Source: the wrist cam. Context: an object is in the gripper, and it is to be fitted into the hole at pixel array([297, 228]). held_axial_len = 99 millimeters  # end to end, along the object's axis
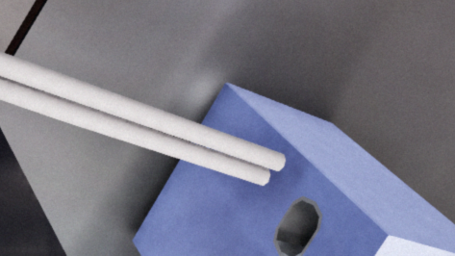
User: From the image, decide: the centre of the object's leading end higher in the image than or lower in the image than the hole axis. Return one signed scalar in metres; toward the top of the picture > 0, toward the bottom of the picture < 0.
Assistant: 0.008

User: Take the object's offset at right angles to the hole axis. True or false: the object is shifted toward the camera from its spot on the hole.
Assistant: False

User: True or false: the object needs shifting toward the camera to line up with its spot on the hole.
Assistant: True

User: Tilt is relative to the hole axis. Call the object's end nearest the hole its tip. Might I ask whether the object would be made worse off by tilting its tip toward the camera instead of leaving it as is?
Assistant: Yes

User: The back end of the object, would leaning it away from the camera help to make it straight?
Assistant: No

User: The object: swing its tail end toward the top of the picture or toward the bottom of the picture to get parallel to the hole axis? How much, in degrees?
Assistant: Down, 1°
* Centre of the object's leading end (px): (273, 170)
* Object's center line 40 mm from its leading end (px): (65, 98)
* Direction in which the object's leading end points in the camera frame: [0.80, 0.33, 0.49]
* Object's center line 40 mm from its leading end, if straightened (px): (70, 106)
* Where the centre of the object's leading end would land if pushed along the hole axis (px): (302, 179)
